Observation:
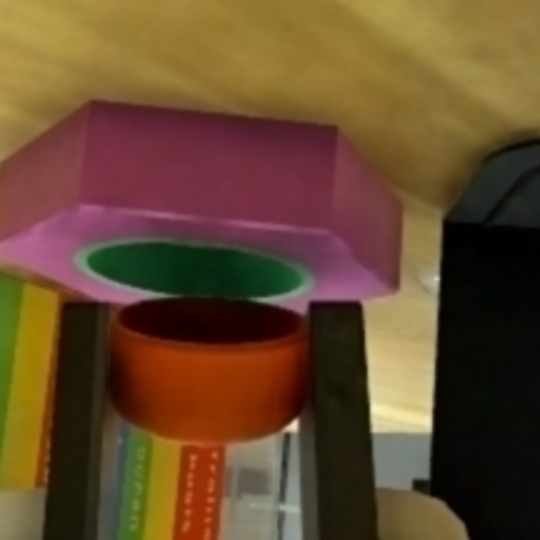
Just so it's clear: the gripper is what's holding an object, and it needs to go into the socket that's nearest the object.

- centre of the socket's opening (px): [194, 273]
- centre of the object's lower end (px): [209, 318]
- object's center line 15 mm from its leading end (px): [205, 418]
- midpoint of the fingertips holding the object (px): [208, 327]
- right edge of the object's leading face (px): [314, 322]
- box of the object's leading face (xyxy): [104, 294, 314, 348]
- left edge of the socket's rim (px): [86, 263]
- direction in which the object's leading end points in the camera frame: [0.03, -0.97, -0.25]
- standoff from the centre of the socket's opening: 11.1 mm
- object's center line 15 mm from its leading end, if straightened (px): [199, 424]
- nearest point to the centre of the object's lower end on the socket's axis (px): [187, 340]
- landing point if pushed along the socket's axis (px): [216, 242]

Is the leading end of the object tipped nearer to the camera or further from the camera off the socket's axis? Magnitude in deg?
nearer, 26.0°

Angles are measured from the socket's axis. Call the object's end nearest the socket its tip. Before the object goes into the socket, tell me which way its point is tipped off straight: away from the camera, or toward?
Toward

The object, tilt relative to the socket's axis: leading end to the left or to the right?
left

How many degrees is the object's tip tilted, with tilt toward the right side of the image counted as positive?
-3.3°

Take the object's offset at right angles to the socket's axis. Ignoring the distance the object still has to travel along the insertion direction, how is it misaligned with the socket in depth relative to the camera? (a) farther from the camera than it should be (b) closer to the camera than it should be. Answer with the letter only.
b
